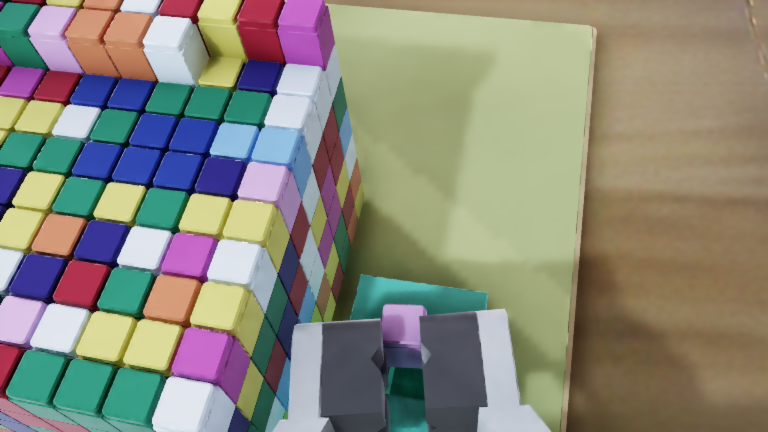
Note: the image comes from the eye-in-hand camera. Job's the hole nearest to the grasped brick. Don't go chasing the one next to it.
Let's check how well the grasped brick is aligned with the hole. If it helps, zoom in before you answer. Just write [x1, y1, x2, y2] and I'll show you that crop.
[320, 290, 460, 430]
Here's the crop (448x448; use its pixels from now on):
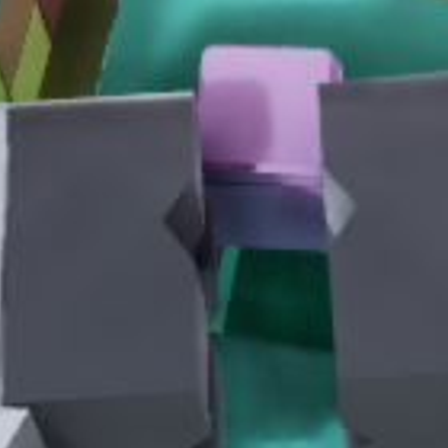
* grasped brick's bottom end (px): [276, 186]
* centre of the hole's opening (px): [288, 276]
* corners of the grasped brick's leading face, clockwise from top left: [216, 122], [345, 128], [338, 253], [205, 245]
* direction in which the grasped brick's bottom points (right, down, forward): [0.08, 0.54, 0.84]
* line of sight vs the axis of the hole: 19°
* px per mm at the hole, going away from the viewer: 16.0
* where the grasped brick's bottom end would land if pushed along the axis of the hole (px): [282, 229]
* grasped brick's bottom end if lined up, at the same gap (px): [282, 235]

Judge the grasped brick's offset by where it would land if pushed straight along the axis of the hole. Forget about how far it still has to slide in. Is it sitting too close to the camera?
No

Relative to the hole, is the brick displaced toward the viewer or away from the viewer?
Away from the viewer

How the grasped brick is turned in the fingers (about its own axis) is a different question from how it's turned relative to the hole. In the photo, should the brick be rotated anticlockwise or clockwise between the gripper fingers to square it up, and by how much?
It should be rotated 7° anticlockwise between the fingers.

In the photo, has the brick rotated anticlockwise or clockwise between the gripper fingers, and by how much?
It has rotated 7° clockwise between the fingers.

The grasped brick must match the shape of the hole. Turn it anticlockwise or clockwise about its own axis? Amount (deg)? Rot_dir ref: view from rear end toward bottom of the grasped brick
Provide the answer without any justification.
7° clockwise

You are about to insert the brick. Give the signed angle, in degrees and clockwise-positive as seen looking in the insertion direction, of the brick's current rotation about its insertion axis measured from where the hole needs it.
-7°

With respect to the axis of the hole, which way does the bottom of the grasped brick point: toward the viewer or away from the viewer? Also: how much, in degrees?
1° toward
